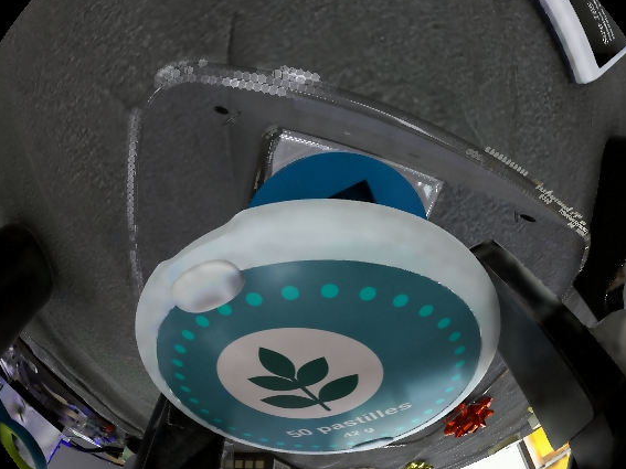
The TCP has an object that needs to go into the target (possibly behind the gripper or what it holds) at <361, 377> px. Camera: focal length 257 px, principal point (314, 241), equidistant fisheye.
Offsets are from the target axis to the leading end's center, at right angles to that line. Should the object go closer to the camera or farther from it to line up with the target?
Farther
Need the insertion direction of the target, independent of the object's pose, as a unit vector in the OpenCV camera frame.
[-0.01, -0.44, 0.90]
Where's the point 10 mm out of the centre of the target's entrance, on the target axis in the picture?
(368, 416)
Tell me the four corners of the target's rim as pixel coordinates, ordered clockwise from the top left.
(149, 76), (591, 243), (420, 442), (173, 415)
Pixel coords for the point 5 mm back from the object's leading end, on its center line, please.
(320, 401)
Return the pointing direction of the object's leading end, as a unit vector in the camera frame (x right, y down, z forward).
[-0.01, -0.43, 0.90]
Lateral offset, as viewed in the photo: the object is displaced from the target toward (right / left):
Left
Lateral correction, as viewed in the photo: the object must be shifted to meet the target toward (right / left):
Right
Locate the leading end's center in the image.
(319, 382)
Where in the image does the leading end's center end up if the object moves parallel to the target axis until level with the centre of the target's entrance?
(319, 376)
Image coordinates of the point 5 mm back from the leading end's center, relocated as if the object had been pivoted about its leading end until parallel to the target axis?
(320, 401)
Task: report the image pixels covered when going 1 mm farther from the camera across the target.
2.4
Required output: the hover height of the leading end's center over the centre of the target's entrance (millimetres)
1.6
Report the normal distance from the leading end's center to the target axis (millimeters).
9.5
